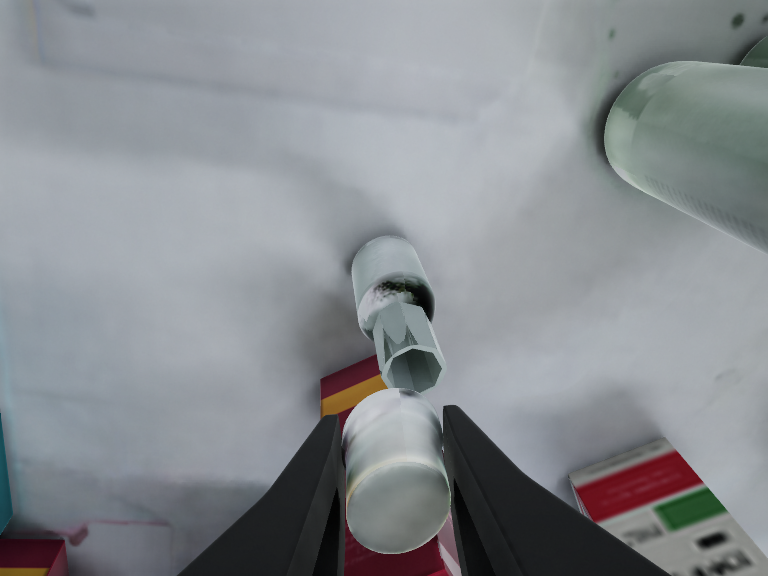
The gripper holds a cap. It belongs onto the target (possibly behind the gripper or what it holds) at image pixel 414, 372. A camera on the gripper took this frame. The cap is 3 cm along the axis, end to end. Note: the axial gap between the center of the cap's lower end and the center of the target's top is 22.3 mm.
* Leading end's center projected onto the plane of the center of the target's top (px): (380, 374)

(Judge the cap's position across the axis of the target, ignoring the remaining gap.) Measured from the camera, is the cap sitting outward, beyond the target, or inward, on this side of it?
Inward

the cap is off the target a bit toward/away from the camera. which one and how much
toward, 1.8 mm
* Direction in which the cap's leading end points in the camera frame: [-0.03, -0.19, 0.98]

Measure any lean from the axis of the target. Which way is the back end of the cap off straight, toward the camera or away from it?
Toward the camera, by 15.4°.

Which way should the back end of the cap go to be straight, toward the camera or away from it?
Away from the camera, by 15.4°.
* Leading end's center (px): (390, 431)

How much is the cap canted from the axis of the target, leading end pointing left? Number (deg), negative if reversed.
-1.2
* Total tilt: 15.5°
